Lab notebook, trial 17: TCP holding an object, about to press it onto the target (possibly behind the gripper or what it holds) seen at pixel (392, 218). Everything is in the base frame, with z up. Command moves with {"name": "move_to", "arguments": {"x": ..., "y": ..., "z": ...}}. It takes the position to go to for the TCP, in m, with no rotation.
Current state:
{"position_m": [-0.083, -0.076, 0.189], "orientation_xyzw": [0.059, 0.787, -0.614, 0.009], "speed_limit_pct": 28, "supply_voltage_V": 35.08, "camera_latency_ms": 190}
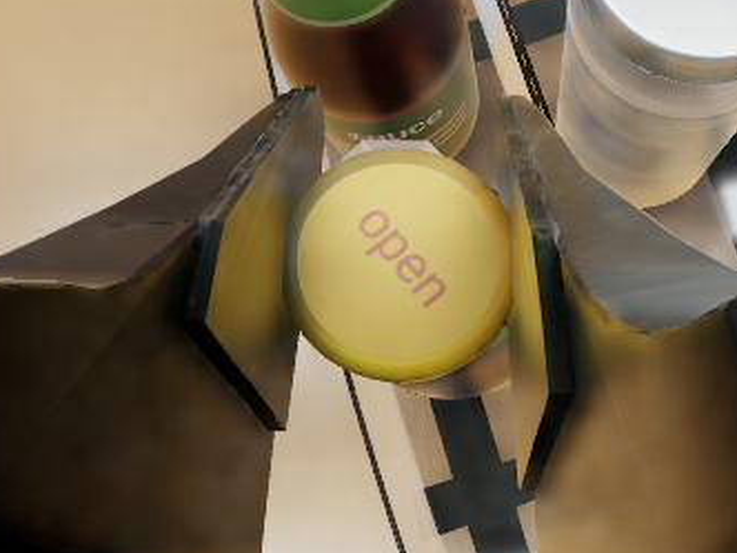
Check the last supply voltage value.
35.08 V

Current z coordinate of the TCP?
0.189 m

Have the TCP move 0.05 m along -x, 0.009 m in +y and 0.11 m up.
{"name": "move_to", "arguments": {"x": -0.133, "y": -0.067, "z": 0.299}}
